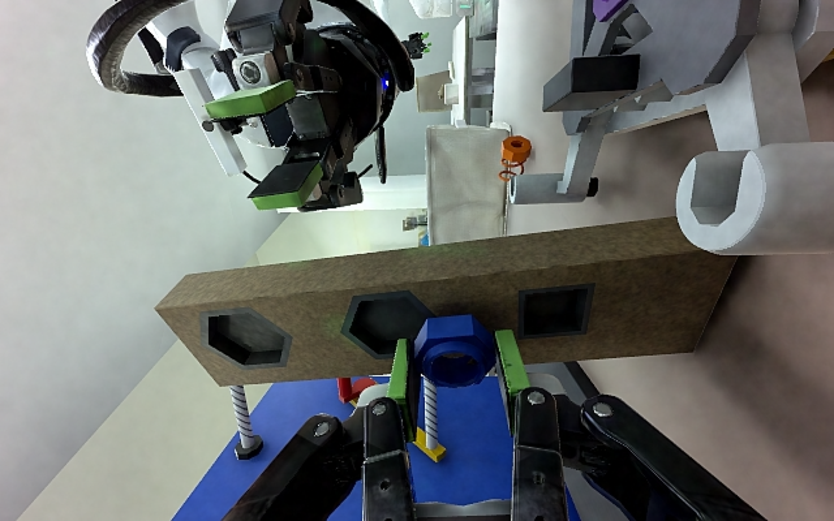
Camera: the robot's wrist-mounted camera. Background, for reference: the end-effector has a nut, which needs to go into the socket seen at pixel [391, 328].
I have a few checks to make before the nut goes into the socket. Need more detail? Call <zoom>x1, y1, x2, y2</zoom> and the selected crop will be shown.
<zoom>260, 131, 650, 521</zoom>
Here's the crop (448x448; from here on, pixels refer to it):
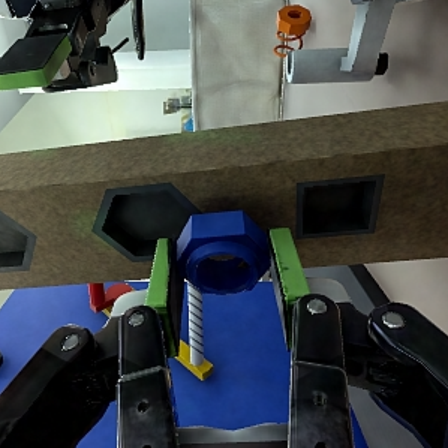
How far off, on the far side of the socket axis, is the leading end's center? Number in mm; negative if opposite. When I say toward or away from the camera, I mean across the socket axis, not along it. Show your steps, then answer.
Leading end at (221, 242), socket at (149, 225)
Gap along the axis ≈ 10.8 mm
Pushed straight in, it lands at (220, 222)
Its miss has a component of 6.0 px nearer to the camera
Scale that way ≈ 1.6 px/mm
Offset = 6.0 / 1.6 = 3.8 mm
So: -3.8
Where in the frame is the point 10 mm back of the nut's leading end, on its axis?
(222, 261)
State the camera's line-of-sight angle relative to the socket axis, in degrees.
47 degrees
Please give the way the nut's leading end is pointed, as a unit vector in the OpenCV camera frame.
[0.04, -0.57, 0.82]
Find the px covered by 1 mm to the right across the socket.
2.3
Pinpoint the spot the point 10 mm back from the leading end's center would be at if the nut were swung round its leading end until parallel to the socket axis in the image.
(222, 261)
